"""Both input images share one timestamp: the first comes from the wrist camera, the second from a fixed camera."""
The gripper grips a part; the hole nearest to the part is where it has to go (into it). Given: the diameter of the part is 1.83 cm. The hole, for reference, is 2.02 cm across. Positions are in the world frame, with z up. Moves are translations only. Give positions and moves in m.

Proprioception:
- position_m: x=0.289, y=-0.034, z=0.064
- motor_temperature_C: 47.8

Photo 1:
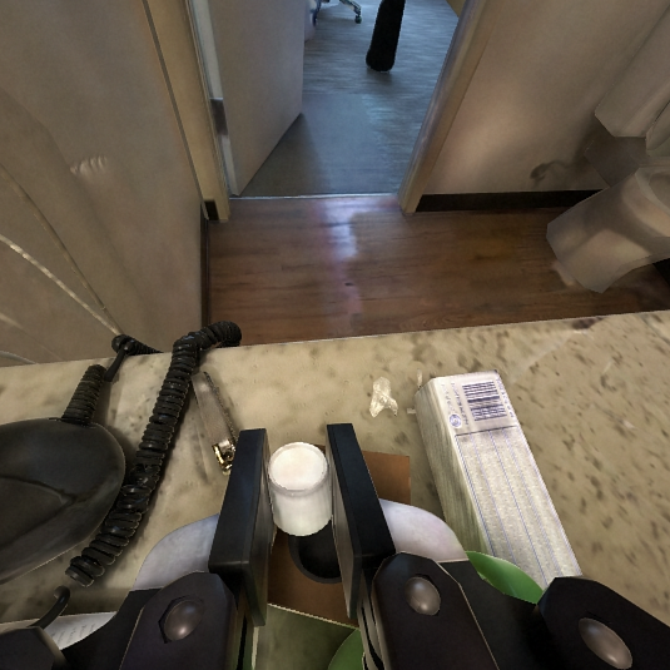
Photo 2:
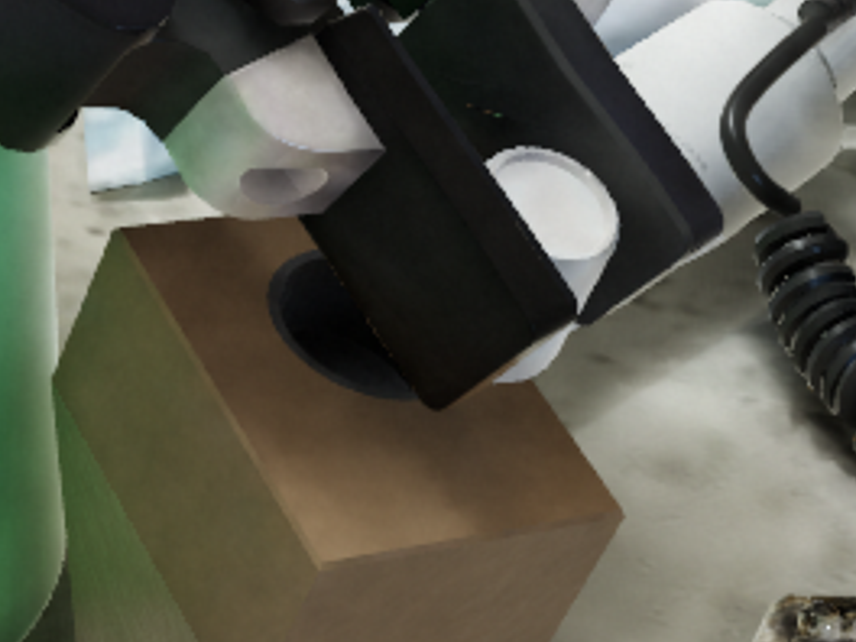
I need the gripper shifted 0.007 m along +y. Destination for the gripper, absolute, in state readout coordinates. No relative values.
x=0.289, y=-0.027, z=0.064
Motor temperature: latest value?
47.8 C
